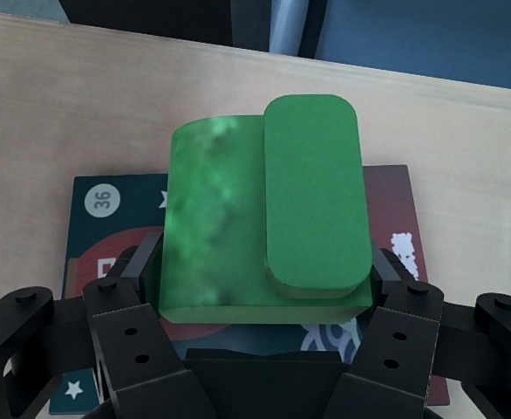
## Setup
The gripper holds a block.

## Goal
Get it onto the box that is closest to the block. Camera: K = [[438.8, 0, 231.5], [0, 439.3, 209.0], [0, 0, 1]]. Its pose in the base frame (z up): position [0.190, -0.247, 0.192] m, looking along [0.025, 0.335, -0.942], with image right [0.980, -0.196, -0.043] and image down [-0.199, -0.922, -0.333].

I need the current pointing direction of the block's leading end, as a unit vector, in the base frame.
[-0.01, -0.04, -1.00]
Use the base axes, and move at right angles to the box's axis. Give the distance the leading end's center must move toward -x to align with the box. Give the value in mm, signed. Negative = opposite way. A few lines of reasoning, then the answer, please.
Move to the right ≈ -5.8 mm, along [0.98, -0.20, 0.00]
Move toward the bottom of the picture ≈ 12.6 mm, along [-0.20, -0.98, 0.00]
x: -5.8 × 0.98 + 12.6 × -0.2 = -8.2 mm
Answer: 8.2
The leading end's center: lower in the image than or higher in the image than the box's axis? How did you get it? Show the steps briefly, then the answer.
Leading end at (256, 240), box at (242, 278)
Gap along the axis ≈ 11.4 mm
Pushed straight on, it lands at (256, 247)
Its miss has a component of 30.8 px toward the top of the picture
Scale that way ≈ 2.44 px/mm
Offset = 30.8 / 2.44 = 12.6 mm
Answer: Higher
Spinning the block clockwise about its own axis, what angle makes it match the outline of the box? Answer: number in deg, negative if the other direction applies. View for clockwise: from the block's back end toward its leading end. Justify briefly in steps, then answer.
Across its leading end, its midline runs from (175, 240) to (338, 240)
Matched to the box, that would run from (175, 243) to (338, 237)
So it's rolled about 2° clockwise
Answer: -2
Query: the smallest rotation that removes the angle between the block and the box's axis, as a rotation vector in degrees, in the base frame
[2, -1, 0]
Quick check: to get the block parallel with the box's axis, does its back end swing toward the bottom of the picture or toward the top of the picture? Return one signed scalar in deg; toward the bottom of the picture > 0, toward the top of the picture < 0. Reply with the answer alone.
2
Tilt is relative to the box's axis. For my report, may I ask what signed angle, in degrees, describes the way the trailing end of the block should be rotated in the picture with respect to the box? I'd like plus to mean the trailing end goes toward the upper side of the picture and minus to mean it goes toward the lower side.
-2°
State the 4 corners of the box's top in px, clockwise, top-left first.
(72, 175), (408, 161), (452, 406), (46, 416)
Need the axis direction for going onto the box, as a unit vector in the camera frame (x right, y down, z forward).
[0.04, 0.33, 0.94]
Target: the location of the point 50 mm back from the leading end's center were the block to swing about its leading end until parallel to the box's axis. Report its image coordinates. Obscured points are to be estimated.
(258, 192)
